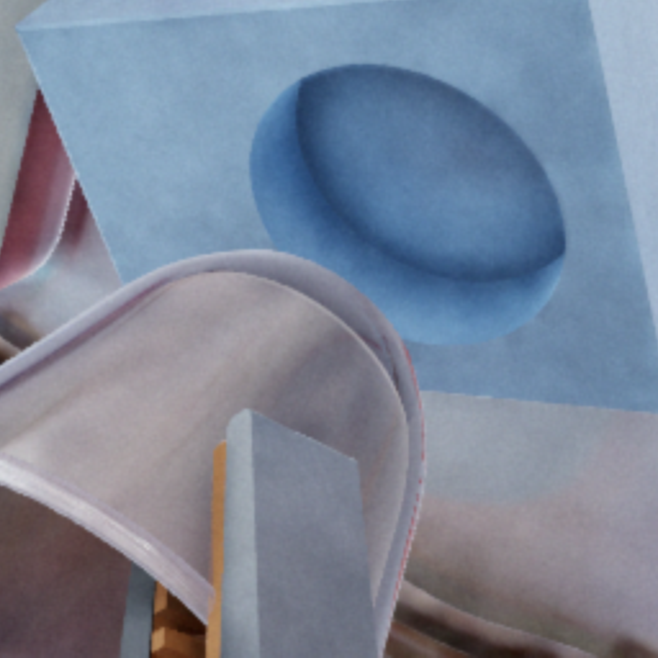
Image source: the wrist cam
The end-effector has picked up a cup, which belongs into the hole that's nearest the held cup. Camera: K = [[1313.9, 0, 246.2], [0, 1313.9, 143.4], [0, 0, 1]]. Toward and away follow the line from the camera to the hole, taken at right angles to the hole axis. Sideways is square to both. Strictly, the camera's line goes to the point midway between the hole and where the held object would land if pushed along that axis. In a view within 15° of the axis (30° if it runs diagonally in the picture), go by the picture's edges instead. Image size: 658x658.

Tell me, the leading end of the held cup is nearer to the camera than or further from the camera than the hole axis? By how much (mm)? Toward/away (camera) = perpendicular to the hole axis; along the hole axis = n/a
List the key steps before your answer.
Leading end at (298, 355), hole at (399, 212)
Gap along the axis ≈ 33.2 mm
Pushed straight in, it lands at (384, 229)
Its miss has a component of 23.0 px further from the camera
Scale that way ≈ 4.41 px/mm
Offset = 23.0 / 4.41 = 5.2 mm
So: Further, 5.2 mm
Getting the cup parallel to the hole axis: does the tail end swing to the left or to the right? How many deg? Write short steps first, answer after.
Leading end at (298, 355)
50 mm back along its center line: (114, 608)
If it were straight, that would be at (122, 614)
The difference has a component of 9.9 px to the left
At about 8.23 px/mm, that's 9.9 / 8.23 = 1.2 mm
Its tail end leans asin(1.2 / 50) = 1° that way, so its leading end points to the right
So: Right, 1 deg
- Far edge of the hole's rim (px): (334, 306)
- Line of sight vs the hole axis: 42 deg
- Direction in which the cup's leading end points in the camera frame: [0.48, -0.51, 0.72]
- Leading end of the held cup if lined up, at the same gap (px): (314, 337)
